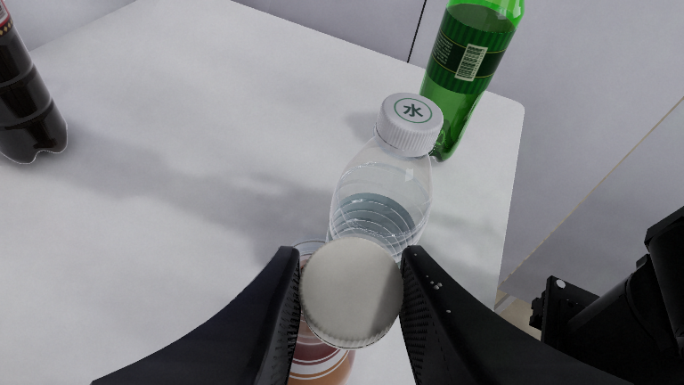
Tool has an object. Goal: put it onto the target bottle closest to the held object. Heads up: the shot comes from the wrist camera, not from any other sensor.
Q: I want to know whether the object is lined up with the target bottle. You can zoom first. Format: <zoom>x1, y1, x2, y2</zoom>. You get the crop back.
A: <zoom>240, 165, 460, 385</zoom>
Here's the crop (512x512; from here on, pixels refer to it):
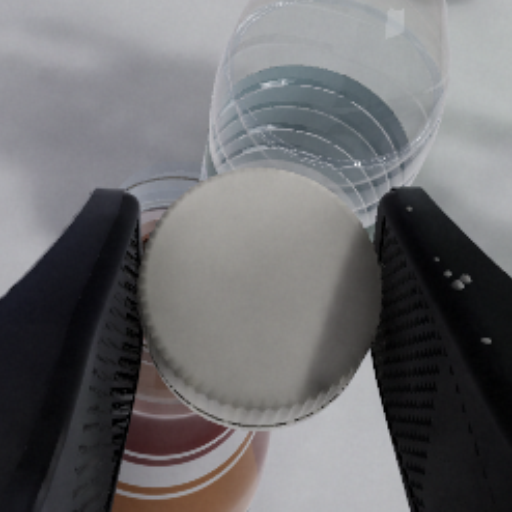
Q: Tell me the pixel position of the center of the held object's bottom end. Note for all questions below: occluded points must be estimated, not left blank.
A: (256, 310)
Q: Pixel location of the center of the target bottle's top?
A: (183, 227)
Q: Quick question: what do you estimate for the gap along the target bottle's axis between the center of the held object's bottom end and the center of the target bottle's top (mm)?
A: 7 mm
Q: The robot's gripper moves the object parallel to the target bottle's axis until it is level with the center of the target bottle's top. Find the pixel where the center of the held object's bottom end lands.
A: (248, 332)
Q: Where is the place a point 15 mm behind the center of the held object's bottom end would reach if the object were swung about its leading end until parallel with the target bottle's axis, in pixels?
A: (273, 260)
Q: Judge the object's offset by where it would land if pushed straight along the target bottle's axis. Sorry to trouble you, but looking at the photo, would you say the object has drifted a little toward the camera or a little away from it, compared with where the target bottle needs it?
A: toward
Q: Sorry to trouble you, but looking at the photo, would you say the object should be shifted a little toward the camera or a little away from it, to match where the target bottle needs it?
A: away
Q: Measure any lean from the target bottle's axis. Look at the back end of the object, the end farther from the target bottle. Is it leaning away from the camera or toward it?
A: Toward it
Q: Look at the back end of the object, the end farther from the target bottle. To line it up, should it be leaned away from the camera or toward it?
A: Away
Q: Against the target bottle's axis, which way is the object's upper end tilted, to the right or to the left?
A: Left
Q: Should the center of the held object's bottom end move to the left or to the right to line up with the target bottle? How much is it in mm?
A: Left, 13 mm
